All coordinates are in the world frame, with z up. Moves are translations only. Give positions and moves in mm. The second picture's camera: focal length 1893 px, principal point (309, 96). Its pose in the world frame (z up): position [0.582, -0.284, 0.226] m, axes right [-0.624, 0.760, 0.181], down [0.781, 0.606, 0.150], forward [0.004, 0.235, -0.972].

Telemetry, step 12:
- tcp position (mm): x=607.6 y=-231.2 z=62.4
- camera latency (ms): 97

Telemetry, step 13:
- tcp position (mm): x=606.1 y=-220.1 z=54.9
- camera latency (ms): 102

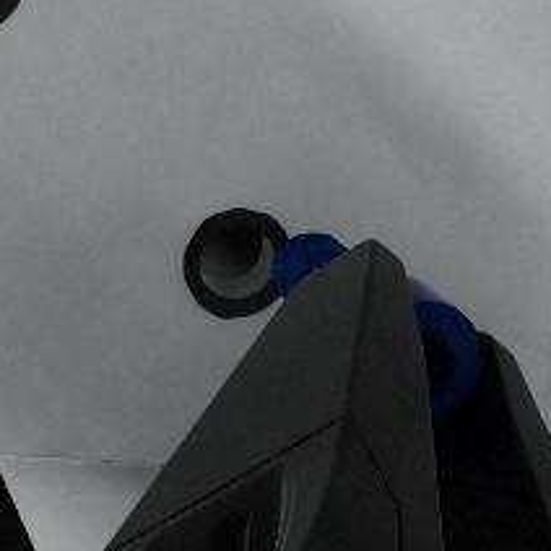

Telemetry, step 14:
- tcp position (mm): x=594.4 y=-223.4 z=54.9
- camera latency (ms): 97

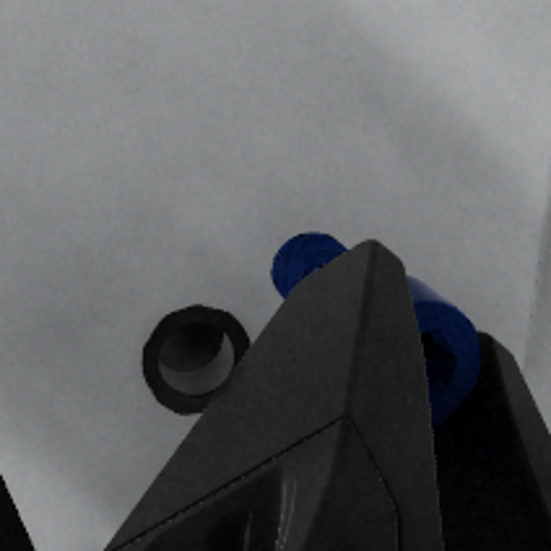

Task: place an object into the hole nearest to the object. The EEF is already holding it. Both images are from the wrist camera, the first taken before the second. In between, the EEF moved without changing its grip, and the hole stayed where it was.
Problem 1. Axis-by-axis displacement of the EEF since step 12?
x=-13.2 y=7.8 z=-7.5
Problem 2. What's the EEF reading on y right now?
-223.4 mm
